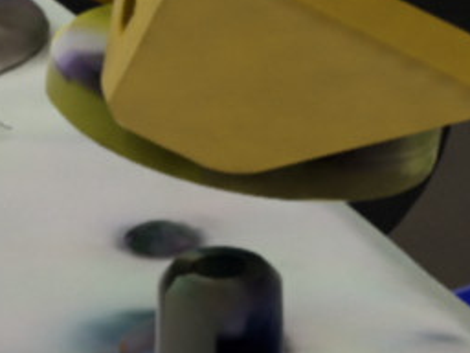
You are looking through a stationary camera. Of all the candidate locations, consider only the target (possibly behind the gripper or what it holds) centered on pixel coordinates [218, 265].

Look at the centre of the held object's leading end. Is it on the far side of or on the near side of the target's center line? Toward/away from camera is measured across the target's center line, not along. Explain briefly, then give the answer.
Bottom at [239, 124], target at [218, 265]
Gap along the axis ≈ 15.3 mm
Pushed straight on, it lands at [238, 271]
Its miss has a component of 5.9 px to the near side
Scale that way ≈ 4.67 px/mm
Offset = 5.9 / 4.67 = 1.3 mm
Answer: Near side
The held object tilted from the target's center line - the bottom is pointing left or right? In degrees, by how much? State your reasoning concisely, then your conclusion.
Bottom at [239, 124]
10 mm back along its center line: [258, 25]
If it were straight, that would be at [239, 25]
The difference has a component of 18.8 px right
At about 10.82 px/mm, that's 18.8 / 10.82 = 1.7 mm
Its rear end leans asin(1.7 / 10) = 10° that way, so its bottom points left
Answer: 10° left
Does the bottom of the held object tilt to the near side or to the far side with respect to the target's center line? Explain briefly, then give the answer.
Bottom at [239, 124]
10 mm back along its center line: [258, 25]
If it were straight, that would be at [239, 25]
The difference has a component of 1.6 px to the far side
At about 4.39 px/mm, that's 1.6 / 4.39 = 0.4 mm
Its rear end leans asin(0.4 / 10) = 2° that way, so its bottom points to the near side
Answer: Near side
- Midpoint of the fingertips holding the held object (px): [136, 71]
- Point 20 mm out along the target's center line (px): [218, 72]
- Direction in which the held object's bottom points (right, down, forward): [-0.19, 0.88, 0.43]
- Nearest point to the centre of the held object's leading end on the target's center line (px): [218, 118]
